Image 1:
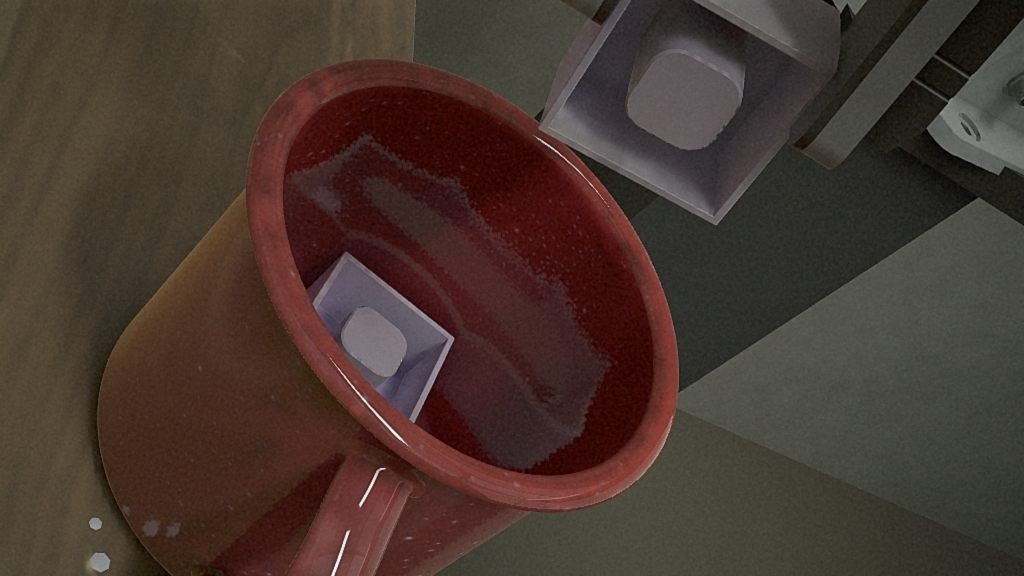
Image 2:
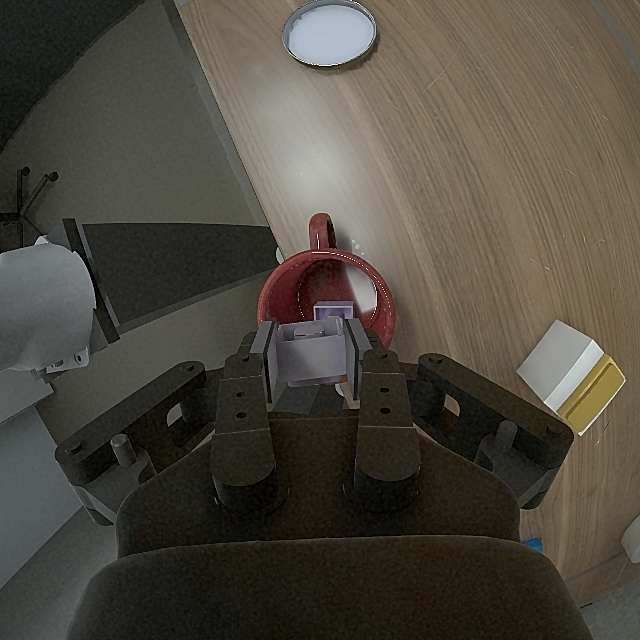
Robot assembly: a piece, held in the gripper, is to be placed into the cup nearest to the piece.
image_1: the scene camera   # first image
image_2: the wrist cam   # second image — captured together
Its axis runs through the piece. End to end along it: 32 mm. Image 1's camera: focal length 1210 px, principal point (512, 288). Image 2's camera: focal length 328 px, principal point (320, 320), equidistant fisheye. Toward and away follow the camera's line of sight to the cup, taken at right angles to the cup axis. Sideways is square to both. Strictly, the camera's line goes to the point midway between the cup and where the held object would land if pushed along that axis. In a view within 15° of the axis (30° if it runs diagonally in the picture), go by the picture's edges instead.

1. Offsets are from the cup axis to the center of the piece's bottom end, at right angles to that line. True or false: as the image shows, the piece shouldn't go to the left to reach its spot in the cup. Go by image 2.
True
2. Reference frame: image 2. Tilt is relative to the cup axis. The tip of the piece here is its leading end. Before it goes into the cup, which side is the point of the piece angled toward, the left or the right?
It's angled toward the left.
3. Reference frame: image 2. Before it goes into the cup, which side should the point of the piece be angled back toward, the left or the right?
It should be angled back toward the right.
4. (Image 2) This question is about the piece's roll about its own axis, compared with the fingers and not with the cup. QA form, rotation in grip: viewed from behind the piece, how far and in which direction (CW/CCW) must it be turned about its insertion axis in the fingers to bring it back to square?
6° CW
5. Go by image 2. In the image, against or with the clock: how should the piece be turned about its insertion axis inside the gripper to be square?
with the clock
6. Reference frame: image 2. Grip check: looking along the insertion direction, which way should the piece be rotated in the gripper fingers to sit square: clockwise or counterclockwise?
Clockwise
